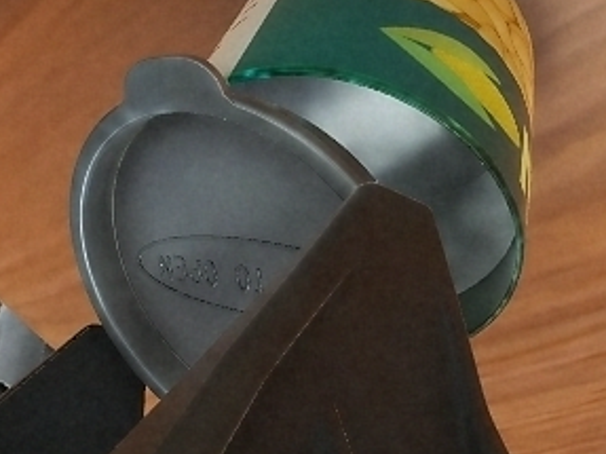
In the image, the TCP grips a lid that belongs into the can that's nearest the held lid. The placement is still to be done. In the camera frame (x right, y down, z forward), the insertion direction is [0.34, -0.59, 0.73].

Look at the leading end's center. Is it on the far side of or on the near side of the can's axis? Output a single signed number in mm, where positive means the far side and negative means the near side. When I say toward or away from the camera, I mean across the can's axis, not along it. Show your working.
Leading end at (255, 274), can at (327, 238)
Gap along the axis ≈ 10.4 mm
Pushed straight in, it lands at (275, 229)
Its miss has a component of 11.6 px to the far side
Scale that way ≈ 4.15 px/mm
Offset = 11.6 / 4.15 = 2.8 mm
So: +2.8

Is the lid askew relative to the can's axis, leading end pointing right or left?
Right

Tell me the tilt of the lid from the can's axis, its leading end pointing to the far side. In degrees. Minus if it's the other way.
+8
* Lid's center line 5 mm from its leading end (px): (237, 289)
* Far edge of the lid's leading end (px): (207, 381)
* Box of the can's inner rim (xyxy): [153, 76, 517, 356]
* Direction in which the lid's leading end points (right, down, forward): [0.58, -0.35, 0.74]
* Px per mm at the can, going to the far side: 4.2
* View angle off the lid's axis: 47°
